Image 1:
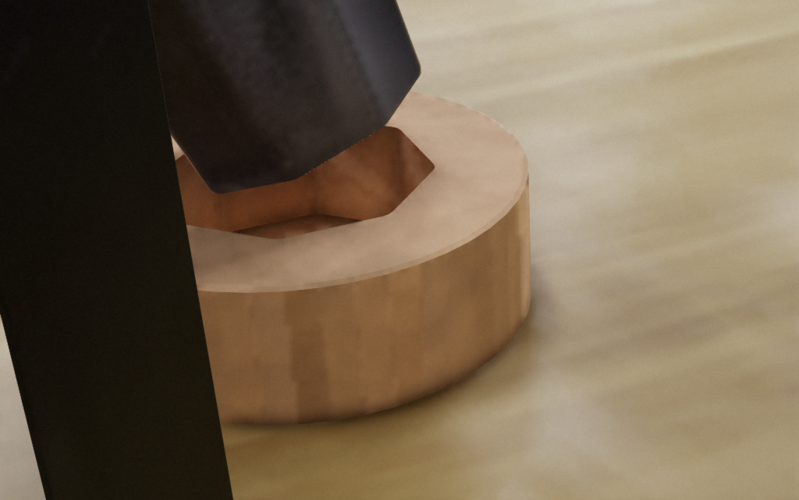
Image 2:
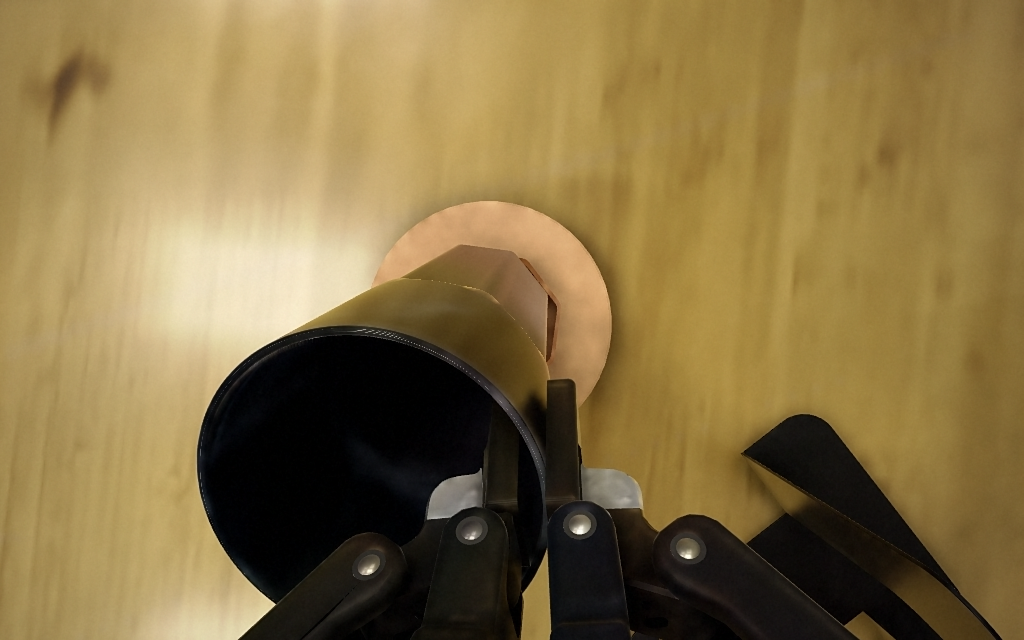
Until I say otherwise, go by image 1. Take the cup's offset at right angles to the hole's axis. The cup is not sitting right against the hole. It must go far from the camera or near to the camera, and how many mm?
Near to the camera, by 4.4 mm.

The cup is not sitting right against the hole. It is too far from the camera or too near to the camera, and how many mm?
Too far from the camera, by 4.4 mm.

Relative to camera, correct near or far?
Near

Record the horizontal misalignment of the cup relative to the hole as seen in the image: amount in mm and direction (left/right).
4.1 mm right

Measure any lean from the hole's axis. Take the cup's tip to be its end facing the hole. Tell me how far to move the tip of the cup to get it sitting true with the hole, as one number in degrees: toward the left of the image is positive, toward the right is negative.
21°
